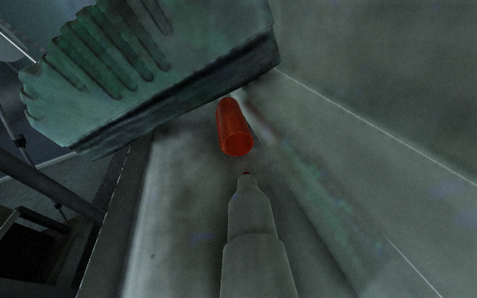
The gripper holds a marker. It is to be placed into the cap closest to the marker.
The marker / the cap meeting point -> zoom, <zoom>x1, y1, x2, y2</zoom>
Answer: <zoom>150, 110, 300, 260</zoom>
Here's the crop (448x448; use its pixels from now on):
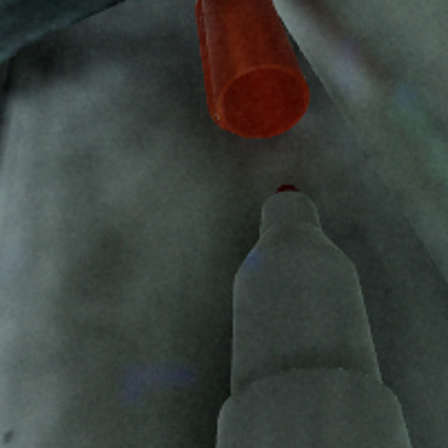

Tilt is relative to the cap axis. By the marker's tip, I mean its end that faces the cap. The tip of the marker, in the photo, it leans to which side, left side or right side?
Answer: right

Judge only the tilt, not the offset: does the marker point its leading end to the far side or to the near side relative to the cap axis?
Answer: Far side

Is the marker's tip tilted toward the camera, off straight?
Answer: No.
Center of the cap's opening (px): (263, 103)
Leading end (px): (286, 189)
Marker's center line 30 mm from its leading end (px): (308, 417)
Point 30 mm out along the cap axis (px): (304, 256)
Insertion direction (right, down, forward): [-0.17, -0.64, 0.75]
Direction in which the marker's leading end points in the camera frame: [-0.03, -0.54, 0.84]
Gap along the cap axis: 18.8 mm
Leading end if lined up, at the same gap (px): (285, 187)
